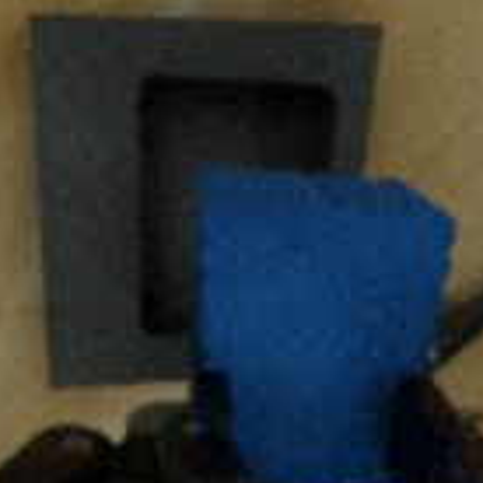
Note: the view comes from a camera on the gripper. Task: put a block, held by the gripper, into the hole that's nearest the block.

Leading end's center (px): [291, 305]
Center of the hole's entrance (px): [234, 214]
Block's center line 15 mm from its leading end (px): [301, 330]
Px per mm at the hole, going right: 3.7
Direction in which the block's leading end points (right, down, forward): [-0.01, -0.41, 0.91]
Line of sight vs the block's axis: 23 degrees
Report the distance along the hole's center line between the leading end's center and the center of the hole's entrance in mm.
Can't tell exactly from this far: roughly 18 to 38 mm. A closer look would help.
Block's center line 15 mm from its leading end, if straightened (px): [313, 329]
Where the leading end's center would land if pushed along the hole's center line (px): [256, 267]
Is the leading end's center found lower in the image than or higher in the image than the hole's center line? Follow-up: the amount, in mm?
14.8 mm lower
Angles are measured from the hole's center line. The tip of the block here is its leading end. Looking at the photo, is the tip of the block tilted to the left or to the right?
To the right.
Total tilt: 10 degrees
